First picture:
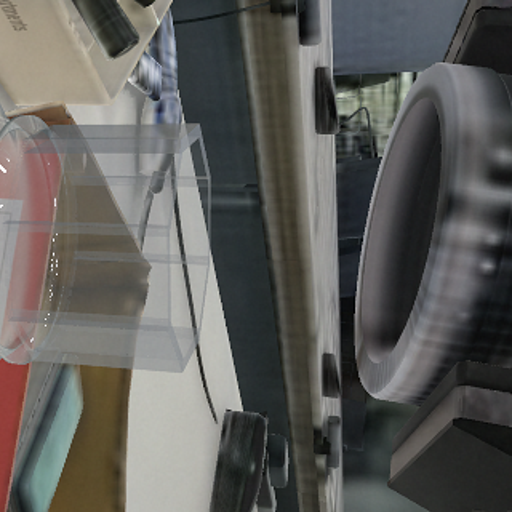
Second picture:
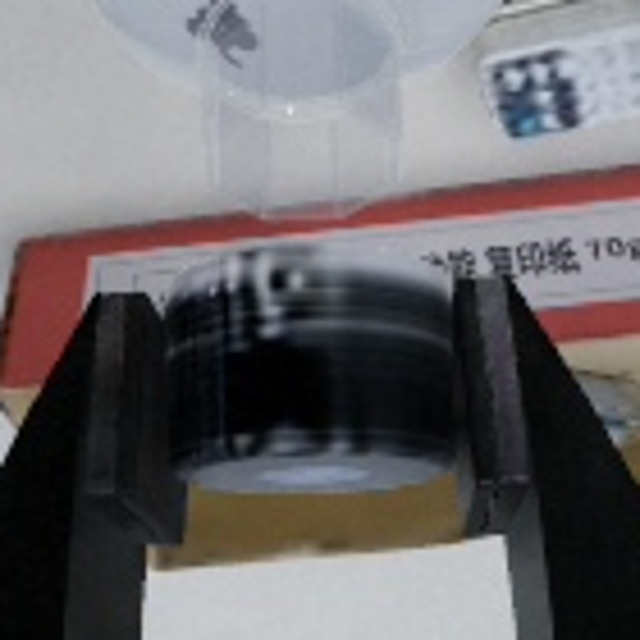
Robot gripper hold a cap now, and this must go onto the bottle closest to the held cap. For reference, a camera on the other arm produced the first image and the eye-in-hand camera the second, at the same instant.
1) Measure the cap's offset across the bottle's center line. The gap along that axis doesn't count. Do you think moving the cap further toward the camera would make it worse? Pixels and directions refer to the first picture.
Yes
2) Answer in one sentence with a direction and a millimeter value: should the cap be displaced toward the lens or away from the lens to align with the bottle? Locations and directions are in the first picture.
It should be displaced 3.3 mm away from the lens.
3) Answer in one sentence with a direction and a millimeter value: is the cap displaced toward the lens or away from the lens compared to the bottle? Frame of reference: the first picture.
It is displaced 3.3 mm toward the lens.
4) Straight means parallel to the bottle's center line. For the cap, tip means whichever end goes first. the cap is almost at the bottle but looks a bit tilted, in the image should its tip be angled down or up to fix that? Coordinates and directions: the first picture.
its tip should be angled down.
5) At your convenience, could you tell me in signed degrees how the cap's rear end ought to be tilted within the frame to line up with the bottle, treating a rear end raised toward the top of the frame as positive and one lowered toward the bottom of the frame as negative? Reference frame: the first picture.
+7°
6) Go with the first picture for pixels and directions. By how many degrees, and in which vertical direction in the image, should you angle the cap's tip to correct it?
7° down
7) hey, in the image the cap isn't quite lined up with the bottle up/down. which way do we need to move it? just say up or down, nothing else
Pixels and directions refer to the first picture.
down
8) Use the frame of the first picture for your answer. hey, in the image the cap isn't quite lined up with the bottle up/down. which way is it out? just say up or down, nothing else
up
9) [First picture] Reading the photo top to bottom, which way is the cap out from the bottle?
Toward the top
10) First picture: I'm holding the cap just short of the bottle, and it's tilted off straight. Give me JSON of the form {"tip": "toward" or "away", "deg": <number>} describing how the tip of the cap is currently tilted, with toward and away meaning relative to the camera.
{"tip": "toward", "deg": 12}
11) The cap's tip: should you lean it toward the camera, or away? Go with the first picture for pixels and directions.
away
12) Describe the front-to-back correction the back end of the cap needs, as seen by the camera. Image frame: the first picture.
Leaning toward the camera
